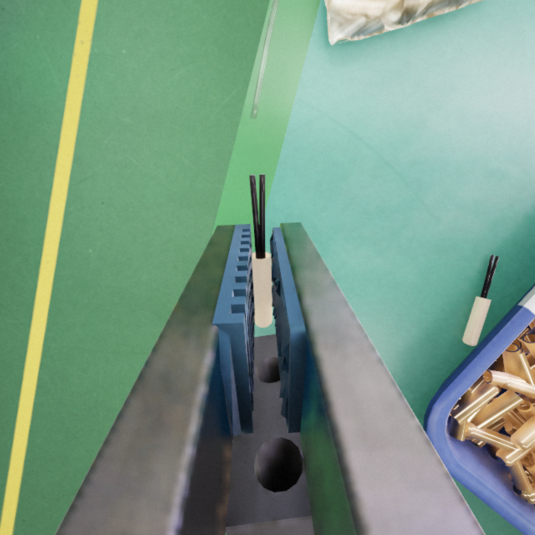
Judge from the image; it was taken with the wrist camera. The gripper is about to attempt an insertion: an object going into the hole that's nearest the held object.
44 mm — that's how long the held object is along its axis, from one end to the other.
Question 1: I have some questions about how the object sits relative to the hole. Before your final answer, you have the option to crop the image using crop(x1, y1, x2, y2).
crop(180, 200, 410, 430)
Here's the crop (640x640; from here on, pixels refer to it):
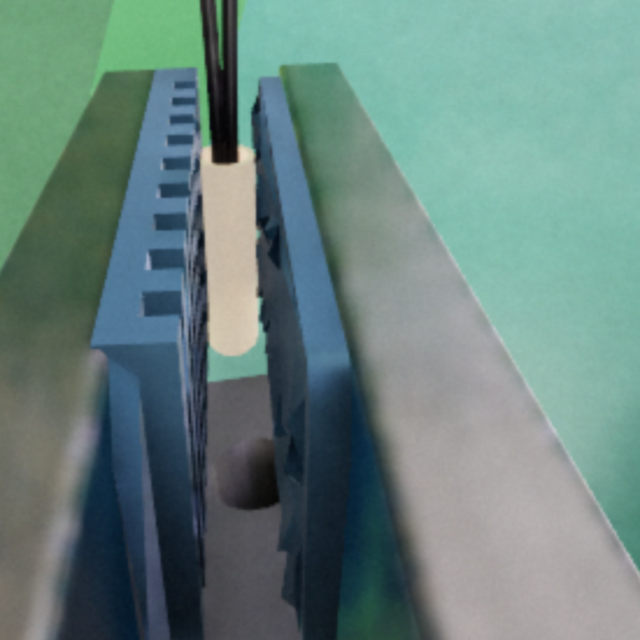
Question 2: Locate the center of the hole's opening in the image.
(255, 472)
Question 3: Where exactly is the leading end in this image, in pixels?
(232, 345)
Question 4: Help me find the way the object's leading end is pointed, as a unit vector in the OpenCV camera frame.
[0.03, 0.90, 0.44]
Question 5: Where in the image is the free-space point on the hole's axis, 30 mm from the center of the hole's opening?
(218, 255)
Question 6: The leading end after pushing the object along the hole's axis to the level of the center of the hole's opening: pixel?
(255, 477)
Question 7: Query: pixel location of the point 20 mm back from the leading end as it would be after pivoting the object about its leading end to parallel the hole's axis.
(204, 179)
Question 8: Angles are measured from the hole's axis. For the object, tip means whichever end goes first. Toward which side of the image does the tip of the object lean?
Left
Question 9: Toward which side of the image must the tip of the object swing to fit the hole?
Right
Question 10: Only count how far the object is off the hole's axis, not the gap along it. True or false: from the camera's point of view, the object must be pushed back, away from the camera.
True
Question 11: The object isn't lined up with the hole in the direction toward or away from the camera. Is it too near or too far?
Too near
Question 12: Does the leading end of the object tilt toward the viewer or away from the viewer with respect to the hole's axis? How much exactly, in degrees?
5° away
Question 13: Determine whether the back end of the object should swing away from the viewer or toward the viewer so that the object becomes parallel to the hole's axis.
away
